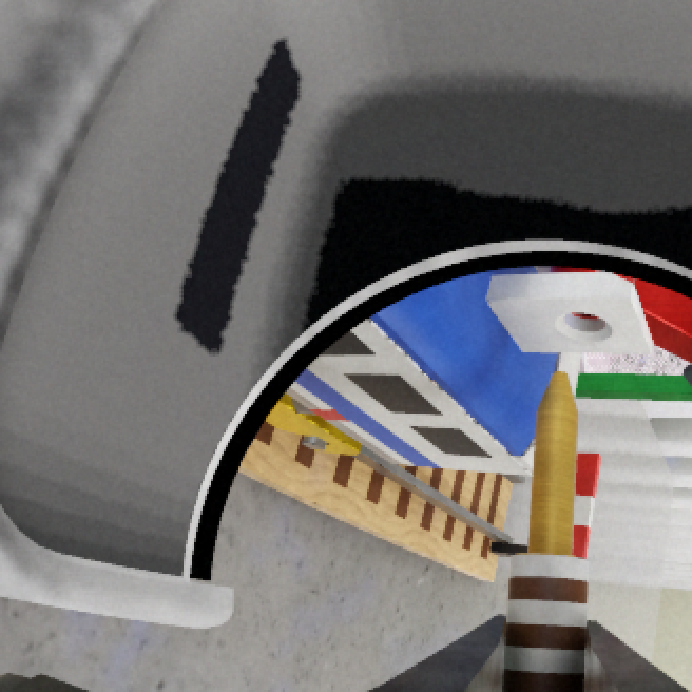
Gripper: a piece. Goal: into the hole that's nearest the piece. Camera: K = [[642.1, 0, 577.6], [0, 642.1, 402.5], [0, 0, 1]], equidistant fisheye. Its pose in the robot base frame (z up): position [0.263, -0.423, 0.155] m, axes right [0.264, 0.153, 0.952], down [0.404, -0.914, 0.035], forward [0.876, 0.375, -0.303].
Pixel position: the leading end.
(560, 374)
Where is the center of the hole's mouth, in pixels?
(584, 327)
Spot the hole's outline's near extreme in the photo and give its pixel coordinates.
(587, 314)
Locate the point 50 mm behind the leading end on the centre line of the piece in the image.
(545, 639)
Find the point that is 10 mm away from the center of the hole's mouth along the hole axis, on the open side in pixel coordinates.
(575, 372)
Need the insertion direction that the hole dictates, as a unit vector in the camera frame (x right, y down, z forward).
[0.17, -0.91, 0.37]
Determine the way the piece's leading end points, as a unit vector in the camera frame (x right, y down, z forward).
[0.04, -0.93, 0.37]
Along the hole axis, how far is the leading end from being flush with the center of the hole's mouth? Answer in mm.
10.5 mm
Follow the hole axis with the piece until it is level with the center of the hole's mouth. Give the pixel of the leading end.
(569, 327)
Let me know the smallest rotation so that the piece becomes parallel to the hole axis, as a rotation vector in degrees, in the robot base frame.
[7, 0, -2]
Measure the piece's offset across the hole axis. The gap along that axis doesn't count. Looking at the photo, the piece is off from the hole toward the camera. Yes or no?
No
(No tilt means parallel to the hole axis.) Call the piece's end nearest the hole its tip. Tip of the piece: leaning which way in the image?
Left
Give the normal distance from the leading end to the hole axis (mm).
3.2 mm
